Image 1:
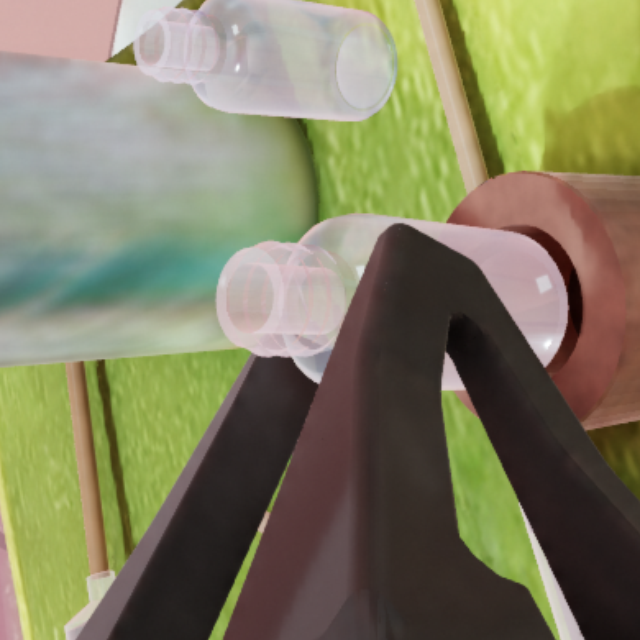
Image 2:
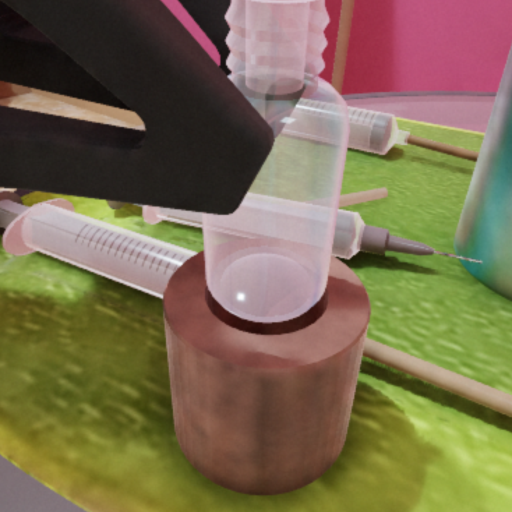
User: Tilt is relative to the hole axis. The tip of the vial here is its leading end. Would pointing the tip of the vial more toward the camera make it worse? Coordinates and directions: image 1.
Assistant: No
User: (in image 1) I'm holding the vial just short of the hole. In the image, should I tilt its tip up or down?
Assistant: Up
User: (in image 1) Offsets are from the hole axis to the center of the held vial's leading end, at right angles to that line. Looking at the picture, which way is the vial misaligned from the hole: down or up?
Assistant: Down
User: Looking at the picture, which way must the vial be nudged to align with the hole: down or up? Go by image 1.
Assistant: Up
